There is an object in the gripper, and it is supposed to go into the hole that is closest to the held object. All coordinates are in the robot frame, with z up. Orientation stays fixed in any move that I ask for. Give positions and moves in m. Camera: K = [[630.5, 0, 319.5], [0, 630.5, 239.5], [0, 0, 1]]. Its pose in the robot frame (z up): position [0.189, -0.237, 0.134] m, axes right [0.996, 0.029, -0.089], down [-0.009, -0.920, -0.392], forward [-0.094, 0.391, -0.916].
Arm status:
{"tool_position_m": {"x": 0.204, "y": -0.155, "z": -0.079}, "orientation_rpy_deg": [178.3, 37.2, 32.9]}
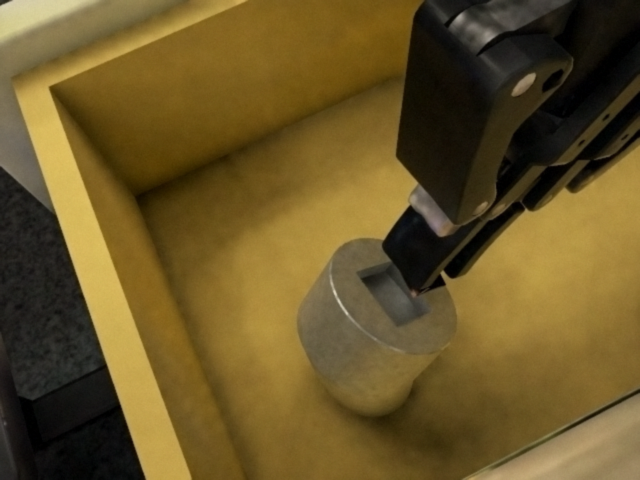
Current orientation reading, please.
[178.3, 37.2, 32.9]
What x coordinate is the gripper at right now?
0.204 m
